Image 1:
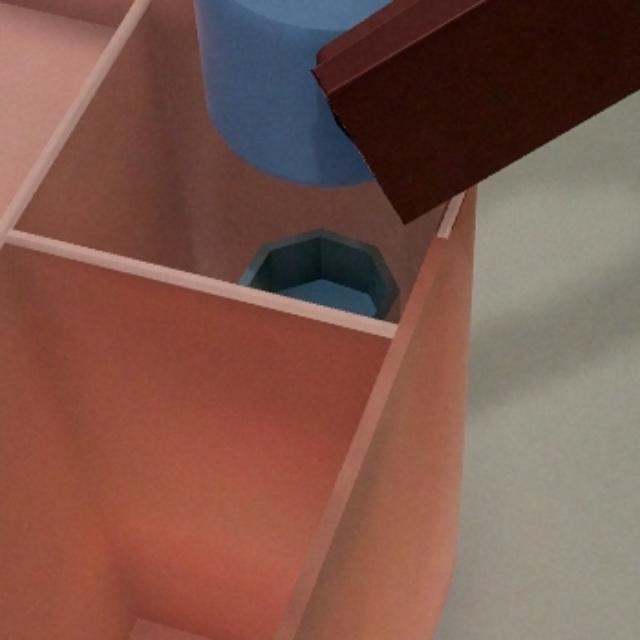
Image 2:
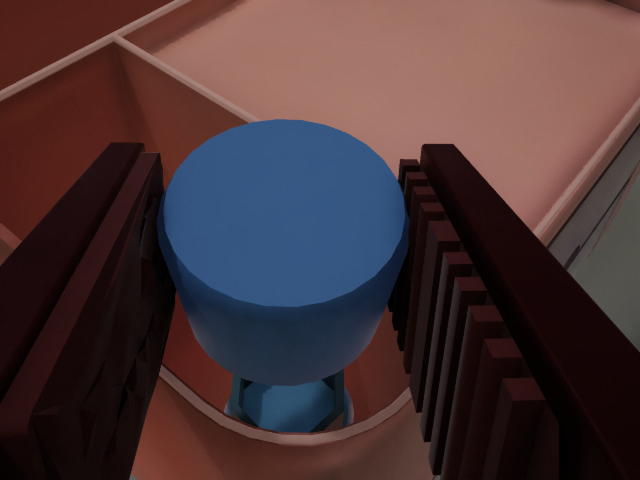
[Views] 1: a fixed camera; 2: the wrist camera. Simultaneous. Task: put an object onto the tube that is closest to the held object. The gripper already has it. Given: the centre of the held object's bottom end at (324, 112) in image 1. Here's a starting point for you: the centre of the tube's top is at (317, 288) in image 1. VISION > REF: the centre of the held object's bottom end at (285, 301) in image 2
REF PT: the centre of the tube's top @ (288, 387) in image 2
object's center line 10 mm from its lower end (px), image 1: (326, 37)
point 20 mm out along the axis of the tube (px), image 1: (311, 173)
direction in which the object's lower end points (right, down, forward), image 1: [-0.09, 0.56, 0.82]
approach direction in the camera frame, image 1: [-0.04, 0.53, 0.85]
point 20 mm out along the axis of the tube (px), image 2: (286, 324)
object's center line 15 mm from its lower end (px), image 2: (285, 235)
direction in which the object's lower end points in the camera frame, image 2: [-0.05, 0.59, 0.81]
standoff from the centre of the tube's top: 28.8 mm
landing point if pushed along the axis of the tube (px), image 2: (287, 397)
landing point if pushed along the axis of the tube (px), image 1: (331, 284)

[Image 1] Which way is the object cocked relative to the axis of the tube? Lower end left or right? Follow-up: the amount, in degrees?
3 degrees left

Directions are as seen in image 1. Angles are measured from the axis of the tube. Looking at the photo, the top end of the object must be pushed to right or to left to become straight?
left

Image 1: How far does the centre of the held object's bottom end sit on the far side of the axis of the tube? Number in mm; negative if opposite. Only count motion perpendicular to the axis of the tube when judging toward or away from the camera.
+0.5

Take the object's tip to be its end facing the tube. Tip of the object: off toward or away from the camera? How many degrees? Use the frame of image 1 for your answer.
Toward, 2°

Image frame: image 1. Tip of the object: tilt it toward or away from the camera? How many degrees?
Away, 2°

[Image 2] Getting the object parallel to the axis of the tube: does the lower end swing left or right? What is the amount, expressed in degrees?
1 degree right
